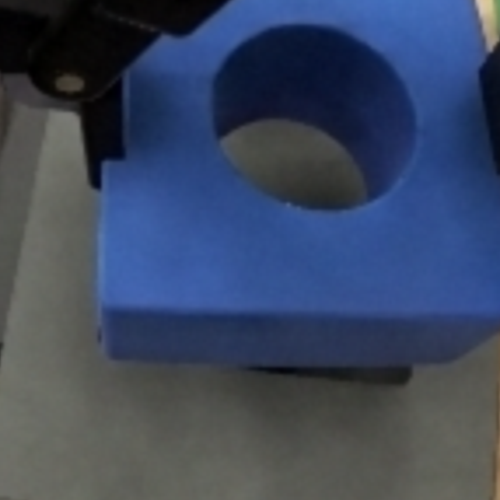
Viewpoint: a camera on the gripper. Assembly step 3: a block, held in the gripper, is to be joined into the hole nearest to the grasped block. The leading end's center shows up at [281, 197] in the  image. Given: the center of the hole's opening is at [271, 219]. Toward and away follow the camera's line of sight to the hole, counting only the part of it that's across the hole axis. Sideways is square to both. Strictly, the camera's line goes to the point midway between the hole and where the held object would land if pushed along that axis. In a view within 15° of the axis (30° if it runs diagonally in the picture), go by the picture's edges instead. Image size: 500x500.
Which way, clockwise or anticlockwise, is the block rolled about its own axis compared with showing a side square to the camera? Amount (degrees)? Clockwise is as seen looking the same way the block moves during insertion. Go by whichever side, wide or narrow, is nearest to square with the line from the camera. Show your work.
Across its leading end, its midline runs from [108, 192] to [442, 203]
Square to the camera, that would run from [124, 135] to [438, 262]
So it's rolled about 22° anticlockwise
Final answer: 22° anticlockwise

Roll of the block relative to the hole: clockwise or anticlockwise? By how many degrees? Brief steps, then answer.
Across its leading end, its midline runs from [108, 192] to [442, 203]
Matched to the hole, that would run from [110, 175] to [444, 220]
So it's rolled about 6° anticlockwise
Final answer: 6° anticlockwise

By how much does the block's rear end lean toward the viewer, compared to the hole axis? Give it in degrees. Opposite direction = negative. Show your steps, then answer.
If it were straight, the block would be seen about 24° from end-on
It's seen about 26° from end-on
Its rear end leans 26 - 24 = 2° away from the viewer, so its leading end points toward the viewer
Final answer: -2

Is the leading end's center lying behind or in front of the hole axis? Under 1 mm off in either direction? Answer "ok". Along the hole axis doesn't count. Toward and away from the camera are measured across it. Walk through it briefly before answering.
Leading end at [281, 197], hole at [271, 219]
Gap along the axis ≈ 25.4 mm
Pushed straight in, it lands at [264, 236]
Its miss has a component of 18.1 px toward the viewer
Scale that way ≈ 3.71 px/mm
Offset = 18.1 / 3.71 = 4.9 mm
Final answer: in front
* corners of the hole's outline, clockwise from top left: [140, 68], [418, 107], [411, 389], [94, 348]
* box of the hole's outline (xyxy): [94, 68, 418, 389]
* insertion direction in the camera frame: [0.03, 0.36, 0.93]
